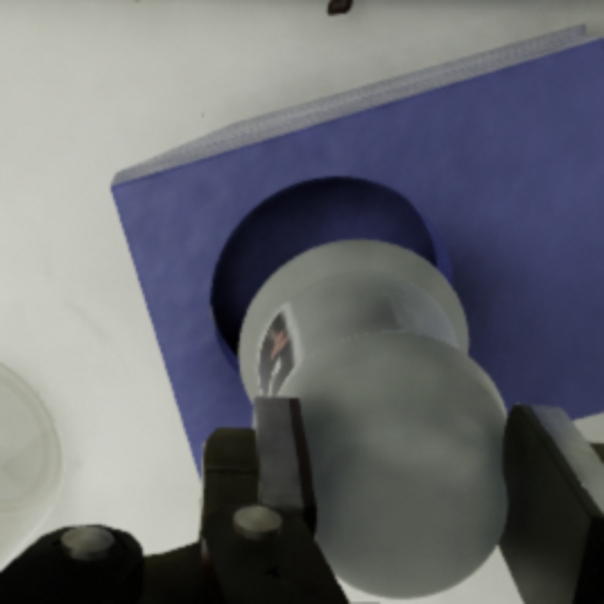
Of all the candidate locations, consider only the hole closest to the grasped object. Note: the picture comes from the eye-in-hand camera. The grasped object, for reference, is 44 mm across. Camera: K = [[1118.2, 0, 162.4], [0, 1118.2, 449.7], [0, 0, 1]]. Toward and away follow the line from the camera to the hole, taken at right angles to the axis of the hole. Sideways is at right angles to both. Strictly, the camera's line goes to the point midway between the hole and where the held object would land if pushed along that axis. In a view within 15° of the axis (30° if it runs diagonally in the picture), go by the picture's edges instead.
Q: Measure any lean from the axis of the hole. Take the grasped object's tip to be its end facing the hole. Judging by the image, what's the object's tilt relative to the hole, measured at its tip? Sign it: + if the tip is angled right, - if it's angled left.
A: 3°
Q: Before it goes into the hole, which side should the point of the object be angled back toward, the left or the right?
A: It should be angled back toward the left.
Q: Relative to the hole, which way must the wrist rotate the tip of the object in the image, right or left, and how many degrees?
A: Left, 3 degrees
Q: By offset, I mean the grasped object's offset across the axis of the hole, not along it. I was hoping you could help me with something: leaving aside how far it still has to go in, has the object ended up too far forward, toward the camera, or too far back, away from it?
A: back
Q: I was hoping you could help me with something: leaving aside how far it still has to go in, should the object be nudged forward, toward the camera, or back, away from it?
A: forward
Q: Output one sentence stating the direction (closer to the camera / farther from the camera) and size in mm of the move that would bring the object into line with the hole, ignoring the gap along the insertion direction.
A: Move it 7.5 mm closer to the camera.
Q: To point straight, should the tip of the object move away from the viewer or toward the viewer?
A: away
